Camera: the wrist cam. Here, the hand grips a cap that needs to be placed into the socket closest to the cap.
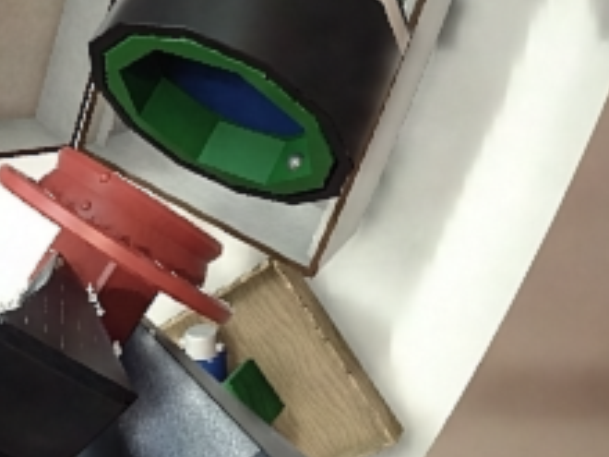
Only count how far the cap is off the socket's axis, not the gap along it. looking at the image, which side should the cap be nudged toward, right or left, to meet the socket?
right
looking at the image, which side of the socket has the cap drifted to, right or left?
left
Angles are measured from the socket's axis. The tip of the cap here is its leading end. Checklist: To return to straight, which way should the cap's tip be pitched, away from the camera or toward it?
The tip should be pitched 17° away from the camera.
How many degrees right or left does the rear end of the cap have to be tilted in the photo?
3° right.
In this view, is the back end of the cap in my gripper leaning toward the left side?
Yes
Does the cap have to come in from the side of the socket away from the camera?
Yes
